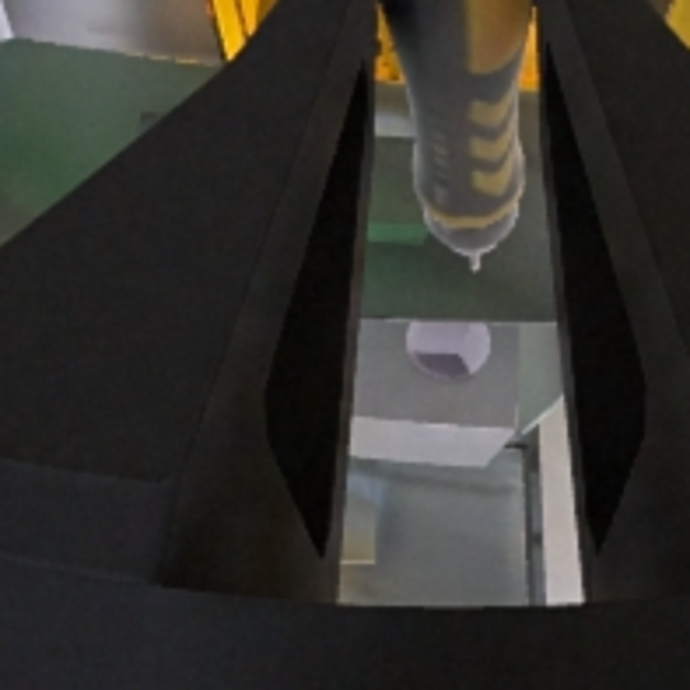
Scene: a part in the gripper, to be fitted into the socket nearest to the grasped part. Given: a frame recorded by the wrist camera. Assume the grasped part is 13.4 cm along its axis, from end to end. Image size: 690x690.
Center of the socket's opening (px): (448, 341)
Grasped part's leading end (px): (474, 267)
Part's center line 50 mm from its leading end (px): (466, 133)

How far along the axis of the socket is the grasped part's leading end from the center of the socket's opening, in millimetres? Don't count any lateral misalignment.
Can't tell exactly from this far: about 40 to 65 mm. A closer look would help.
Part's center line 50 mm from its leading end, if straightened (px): (517, 148)
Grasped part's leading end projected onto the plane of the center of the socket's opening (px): (447, 339)
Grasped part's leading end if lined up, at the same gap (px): (476, 269)

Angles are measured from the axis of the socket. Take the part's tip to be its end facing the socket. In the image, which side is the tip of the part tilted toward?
Right

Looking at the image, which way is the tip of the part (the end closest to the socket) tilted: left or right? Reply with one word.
right
